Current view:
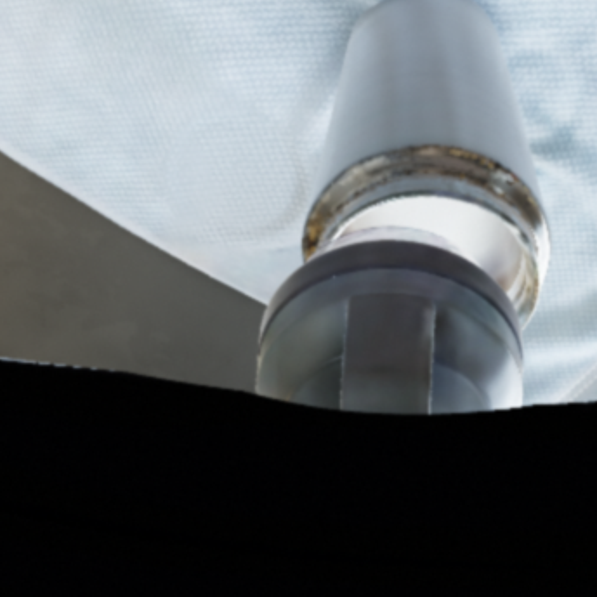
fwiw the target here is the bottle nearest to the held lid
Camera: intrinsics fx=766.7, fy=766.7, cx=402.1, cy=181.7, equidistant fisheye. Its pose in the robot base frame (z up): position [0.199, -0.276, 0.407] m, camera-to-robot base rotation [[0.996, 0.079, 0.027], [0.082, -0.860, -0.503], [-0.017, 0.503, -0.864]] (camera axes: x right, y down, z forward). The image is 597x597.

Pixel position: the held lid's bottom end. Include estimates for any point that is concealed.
(392, 317)

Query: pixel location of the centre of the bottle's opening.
(426, 291)

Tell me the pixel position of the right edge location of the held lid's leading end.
(497, 318)

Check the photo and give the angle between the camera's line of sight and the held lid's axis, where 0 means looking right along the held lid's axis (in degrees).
36 degrees

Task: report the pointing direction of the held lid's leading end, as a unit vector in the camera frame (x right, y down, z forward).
[0.02, -0.43, 0.90]

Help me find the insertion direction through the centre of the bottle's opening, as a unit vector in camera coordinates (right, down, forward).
[0.02, -0.50, 0.86]

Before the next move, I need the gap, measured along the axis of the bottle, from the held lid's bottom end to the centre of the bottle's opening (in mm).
4.7 mm

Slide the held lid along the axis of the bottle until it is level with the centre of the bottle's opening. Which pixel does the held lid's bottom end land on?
(392, 307)

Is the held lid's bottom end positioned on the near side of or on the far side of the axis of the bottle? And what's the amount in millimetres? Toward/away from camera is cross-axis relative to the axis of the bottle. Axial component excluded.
Far side, 7.2 mm

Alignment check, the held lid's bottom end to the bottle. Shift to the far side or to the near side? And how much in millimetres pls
Near side, 7.2 mm

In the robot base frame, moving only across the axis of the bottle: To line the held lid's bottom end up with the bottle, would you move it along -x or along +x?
+x

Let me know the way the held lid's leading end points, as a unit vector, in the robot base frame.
[0.01, -0.08, -1.00]

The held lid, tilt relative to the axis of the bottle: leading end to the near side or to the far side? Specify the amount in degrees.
Far side, 5 degrees

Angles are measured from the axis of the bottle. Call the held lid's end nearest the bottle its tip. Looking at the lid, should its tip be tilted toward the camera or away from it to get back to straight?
toward

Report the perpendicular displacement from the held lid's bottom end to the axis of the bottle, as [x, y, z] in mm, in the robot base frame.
[10.4, 8.0, 0.0]
